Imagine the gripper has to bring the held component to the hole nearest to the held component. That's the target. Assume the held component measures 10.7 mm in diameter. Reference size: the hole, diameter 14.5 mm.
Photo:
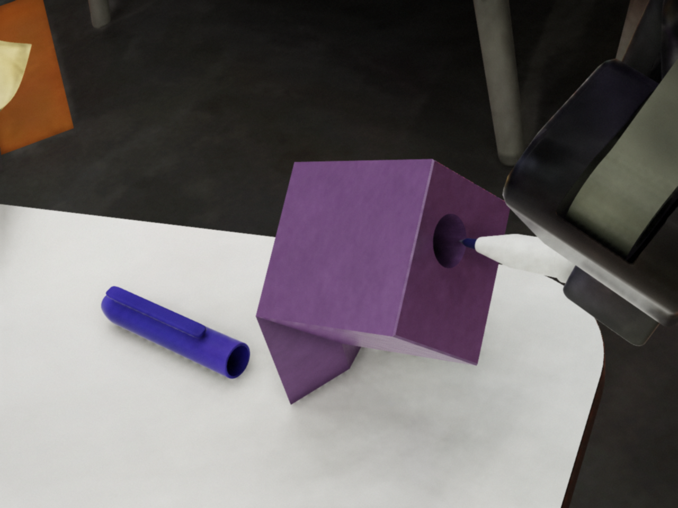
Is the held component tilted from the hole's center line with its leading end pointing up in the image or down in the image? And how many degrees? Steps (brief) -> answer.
Leading end at (458,240)
30 mm back along its center line: (554,258)
If it were straight, that would be at (558,246)
The difference has a component of 12.2 px down in the image
At about 4.13 px/mm, that's 12.2 / 4.13 = 3.0 mm
Its rear end leans asin(3.0 / 30) = 6° that way, so its leading end points up in the image
Answer: 6 degrees up

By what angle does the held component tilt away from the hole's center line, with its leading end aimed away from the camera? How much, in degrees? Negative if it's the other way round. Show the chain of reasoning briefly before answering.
If it were straight, the held component would be seen about 53° from end-on
It's seen about 51° from end-on
Its rear end leans 53 - 51 = 2° toward the camera, so its leading end points away from the camera
Answer: 2

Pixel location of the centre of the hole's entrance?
(450,240)

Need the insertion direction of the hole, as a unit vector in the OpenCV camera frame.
[-0.72, -0.05, 0.70]

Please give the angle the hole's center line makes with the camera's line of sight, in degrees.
52

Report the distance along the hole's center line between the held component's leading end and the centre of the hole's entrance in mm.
3.0 mm

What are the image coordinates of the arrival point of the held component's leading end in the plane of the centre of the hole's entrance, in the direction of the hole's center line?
(449,240)

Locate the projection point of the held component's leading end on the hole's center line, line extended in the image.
(459,241)

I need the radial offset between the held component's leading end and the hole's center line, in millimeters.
0.3
